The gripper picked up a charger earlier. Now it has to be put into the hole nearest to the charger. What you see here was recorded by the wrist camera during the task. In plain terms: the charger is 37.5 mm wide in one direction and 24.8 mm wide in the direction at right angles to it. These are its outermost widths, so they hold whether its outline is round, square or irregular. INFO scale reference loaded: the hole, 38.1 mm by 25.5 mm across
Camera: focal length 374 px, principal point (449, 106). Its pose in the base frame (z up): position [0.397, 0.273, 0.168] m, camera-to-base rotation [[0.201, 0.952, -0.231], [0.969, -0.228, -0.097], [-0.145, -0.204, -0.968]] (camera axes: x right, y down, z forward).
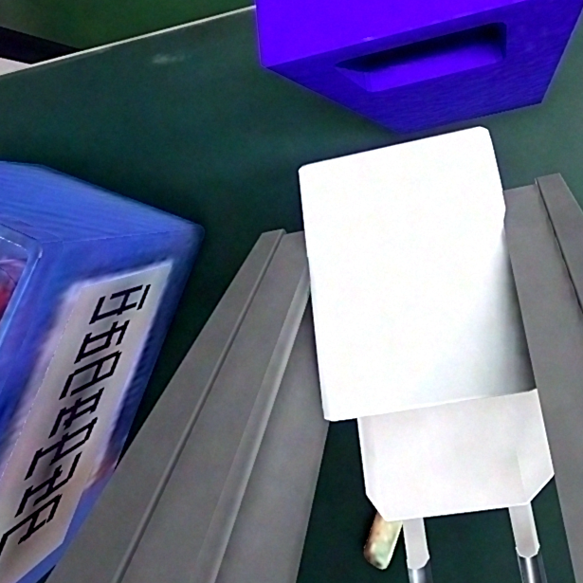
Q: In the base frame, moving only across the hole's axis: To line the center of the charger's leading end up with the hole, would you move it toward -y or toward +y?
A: +y
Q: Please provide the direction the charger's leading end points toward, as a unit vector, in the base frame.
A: [-1.00, 0.01, -0.01]
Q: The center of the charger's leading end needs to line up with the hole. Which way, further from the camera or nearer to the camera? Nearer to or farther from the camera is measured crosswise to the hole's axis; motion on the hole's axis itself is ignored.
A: further
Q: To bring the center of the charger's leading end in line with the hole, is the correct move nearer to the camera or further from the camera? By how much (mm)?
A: 2.8 mm further
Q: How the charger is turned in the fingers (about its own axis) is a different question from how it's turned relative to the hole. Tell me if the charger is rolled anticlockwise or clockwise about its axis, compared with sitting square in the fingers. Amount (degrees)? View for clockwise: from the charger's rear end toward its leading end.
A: 0°
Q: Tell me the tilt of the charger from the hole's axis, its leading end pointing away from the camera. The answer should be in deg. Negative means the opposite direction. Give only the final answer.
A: 0
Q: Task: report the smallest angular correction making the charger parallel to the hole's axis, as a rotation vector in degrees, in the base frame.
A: [0, 0, 0]
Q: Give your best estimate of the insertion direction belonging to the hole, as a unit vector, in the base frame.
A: [-1.00, 0.00, 0.00]
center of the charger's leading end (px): (404, 152)
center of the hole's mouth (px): (427, 62)
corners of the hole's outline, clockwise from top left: (328, 64), (506, 19), (506, 60), (370, 93)
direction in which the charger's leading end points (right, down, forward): [-0.19, -0.95, 0.24]
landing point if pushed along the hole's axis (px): (388, 64)
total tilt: 0°
